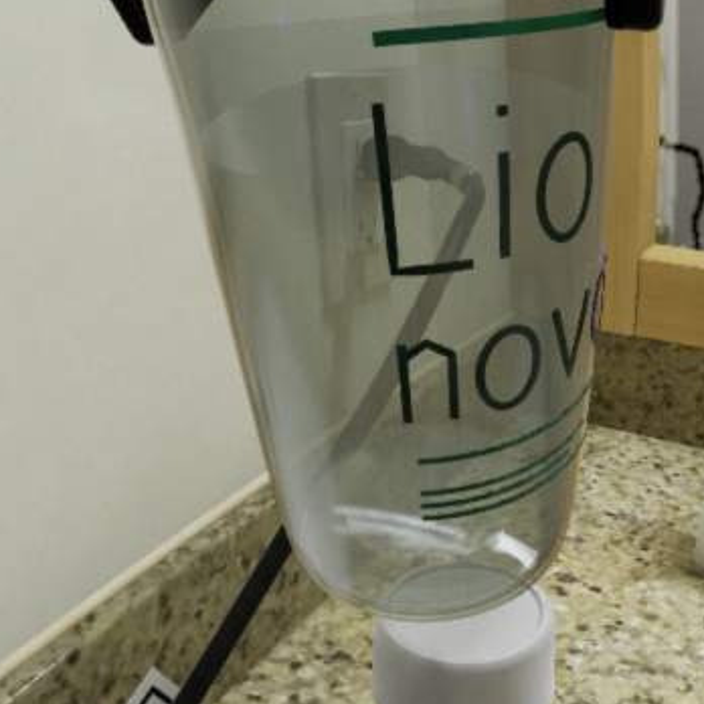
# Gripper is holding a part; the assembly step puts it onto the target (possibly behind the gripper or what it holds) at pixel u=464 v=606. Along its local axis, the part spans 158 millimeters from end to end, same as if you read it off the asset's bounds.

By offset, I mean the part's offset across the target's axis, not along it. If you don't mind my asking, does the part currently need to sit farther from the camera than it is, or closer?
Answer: closer

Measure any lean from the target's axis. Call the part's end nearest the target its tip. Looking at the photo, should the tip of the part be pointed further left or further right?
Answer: It should be pointed further left.

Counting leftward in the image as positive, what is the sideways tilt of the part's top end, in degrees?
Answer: 1.6°

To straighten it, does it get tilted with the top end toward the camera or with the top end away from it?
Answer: Top away

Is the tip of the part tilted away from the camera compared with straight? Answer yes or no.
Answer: yes

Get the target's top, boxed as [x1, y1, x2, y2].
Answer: [375, 557, 552, 665]

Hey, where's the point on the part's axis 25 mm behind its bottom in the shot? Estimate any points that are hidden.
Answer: [421, 416]

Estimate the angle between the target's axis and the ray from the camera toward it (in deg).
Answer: 53.1

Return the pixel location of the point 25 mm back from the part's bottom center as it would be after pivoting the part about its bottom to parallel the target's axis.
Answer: [425, 398]

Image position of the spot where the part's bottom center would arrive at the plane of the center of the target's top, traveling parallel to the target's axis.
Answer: [428, 555]

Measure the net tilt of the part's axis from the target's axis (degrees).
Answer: 15.1
